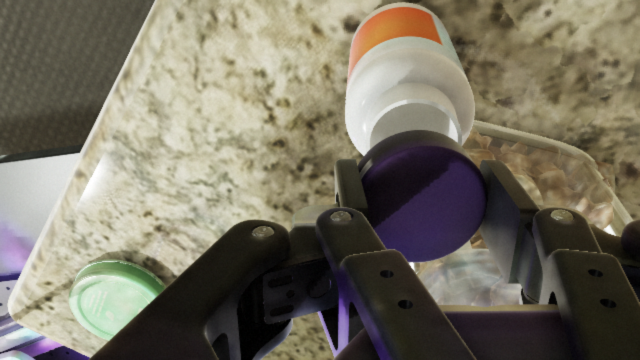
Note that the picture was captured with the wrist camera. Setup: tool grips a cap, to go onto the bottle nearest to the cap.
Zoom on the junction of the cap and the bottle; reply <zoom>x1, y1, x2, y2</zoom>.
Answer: <zoom>290, 30, 550, 290</zoom>
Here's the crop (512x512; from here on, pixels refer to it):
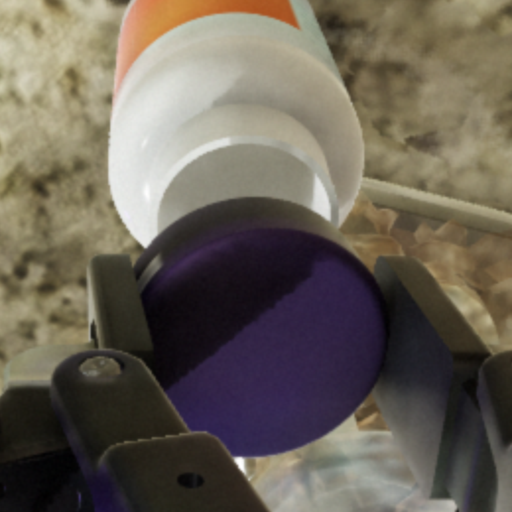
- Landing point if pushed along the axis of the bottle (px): (232, 238)
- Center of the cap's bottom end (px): (241, 309)
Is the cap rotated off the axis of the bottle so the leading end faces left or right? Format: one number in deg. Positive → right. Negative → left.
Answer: -8
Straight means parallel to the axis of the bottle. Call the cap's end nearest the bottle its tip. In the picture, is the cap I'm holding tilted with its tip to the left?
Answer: Yes
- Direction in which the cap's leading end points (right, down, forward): [-0.05, -0.46, 0.89]
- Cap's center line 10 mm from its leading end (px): (254, 339)
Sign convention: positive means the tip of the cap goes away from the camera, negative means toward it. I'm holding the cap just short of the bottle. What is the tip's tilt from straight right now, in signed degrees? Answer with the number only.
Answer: 3
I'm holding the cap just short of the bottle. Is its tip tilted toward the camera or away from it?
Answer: Away from the camera.
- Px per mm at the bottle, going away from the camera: 4.9
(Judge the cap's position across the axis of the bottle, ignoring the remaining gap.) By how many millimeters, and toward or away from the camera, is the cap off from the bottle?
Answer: 2.8 mm away from the camera.
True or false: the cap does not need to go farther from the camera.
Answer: True
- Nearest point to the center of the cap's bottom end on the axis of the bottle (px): (252, 293)
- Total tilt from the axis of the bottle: 9°
